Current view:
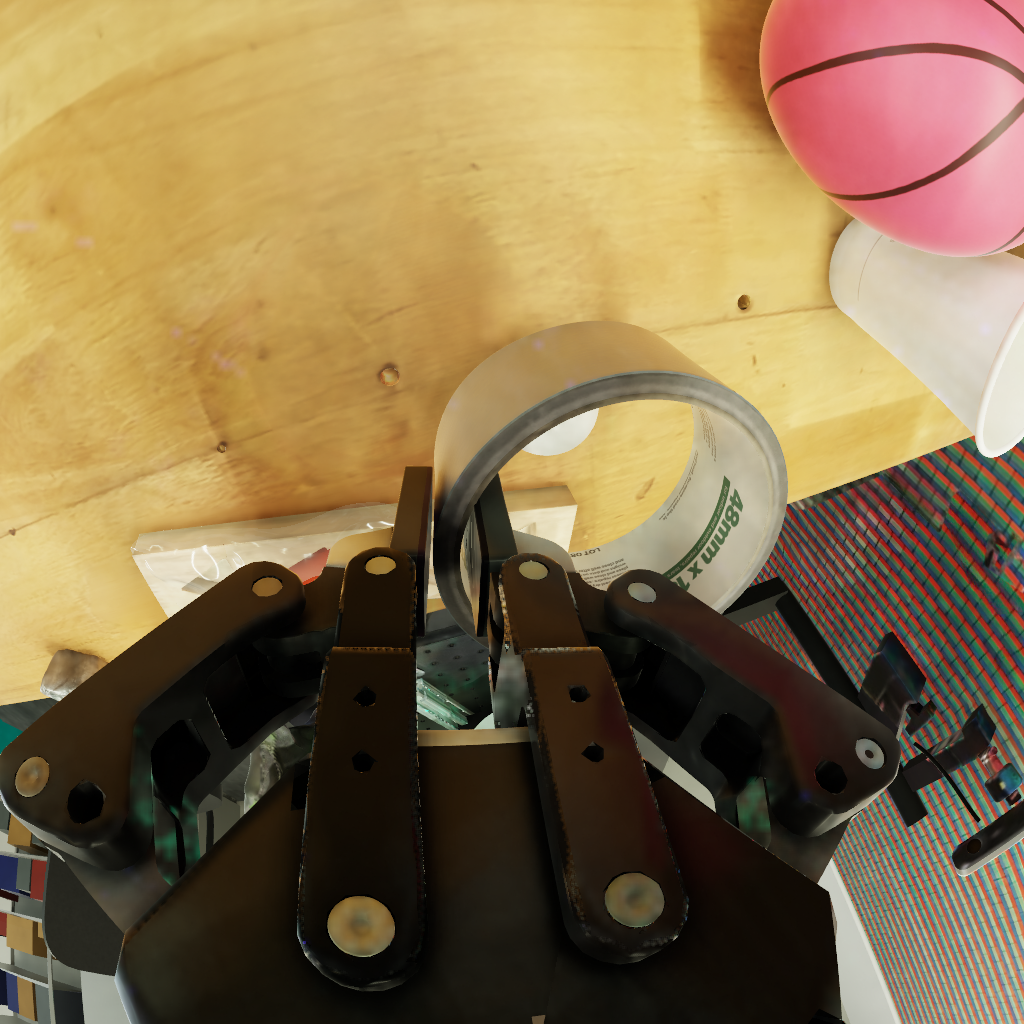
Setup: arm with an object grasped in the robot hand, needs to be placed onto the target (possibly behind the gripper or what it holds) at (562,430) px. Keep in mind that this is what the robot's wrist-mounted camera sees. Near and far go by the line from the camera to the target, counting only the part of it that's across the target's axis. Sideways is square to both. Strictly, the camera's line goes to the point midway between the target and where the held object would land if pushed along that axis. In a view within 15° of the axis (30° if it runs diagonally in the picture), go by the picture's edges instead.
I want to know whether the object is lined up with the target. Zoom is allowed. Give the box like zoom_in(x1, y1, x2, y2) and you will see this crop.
zoom_in(360, 230, 800, 670)
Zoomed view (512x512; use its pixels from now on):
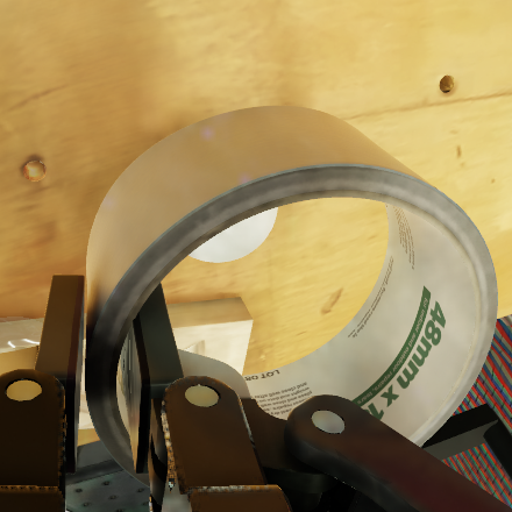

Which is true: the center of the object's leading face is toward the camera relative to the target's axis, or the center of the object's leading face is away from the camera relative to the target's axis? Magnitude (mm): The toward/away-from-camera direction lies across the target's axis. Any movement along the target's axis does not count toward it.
toward, 2.8 mm

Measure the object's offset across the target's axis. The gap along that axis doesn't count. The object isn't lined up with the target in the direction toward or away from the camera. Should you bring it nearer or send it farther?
Farther

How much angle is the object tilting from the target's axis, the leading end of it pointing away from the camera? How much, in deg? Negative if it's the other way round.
9.8

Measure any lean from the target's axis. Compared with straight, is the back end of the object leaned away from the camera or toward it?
Toward the camera

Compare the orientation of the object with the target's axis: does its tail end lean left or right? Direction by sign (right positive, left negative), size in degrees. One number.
-1.3

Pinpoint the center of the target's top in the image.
[235, 233]

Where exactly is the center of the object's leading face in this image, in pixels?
[256, 266]

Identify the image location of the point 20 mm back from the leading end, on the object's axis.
[276, 305]

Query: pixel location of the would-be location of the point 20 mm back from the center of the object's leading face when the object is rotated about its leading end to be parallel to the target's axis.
[283, 313]

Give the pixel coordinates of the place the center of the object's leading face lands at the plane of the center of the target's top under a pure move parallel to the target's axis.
[233, 226]
